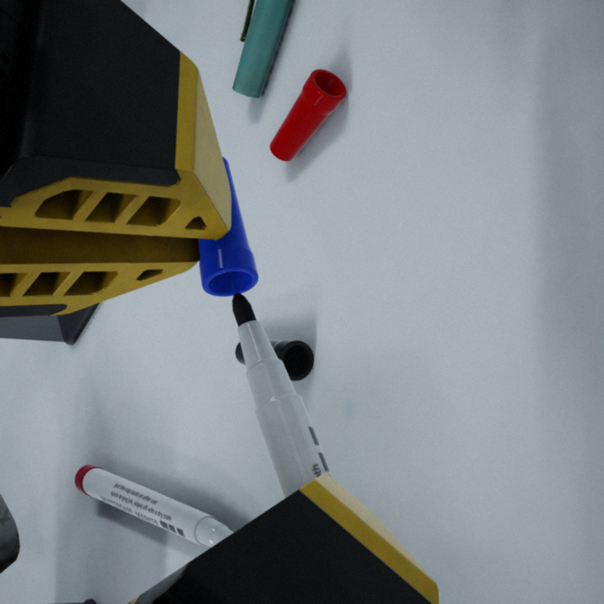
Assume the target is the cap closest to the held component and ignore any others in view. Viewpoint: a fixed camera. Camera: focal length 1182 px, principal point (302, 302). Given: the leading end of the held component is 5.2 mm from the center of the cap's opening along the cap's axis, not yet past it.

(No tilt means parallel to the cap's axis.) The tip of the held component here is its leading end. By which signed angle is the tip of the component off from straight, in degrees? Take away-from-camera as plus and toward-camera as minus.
-7°
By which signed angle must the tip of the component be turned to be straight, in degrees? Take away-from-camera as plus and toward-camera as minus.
+7°
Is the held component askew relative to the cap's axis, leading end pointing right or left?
left
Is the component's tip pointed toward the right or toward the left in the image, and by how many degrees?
Toward the left, 9°
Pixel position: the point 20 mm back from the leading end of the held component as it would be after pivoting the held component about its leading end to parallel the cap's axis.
(250, 368)
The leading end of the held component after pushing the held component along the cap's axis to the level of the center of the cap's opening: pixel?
(232, 274)
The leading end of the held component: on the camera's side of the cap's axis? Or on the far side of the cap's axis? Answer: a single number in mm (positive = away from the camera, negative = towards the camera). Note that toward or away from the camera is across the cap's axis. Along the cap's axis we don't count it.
-3.8
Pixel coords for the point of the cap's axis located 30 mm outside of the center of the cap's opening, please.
(251, 394)
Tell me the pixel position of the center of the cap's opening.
(230, 282)
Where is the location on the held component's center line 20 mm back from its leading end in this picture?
(264, 368)
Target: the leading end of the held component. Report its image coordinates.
(236, 293)
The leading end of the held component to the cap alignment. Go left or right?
left
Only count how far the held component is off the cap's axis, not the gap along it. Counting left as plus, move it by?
0.9 mm
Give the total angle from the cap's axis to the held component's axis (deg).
12
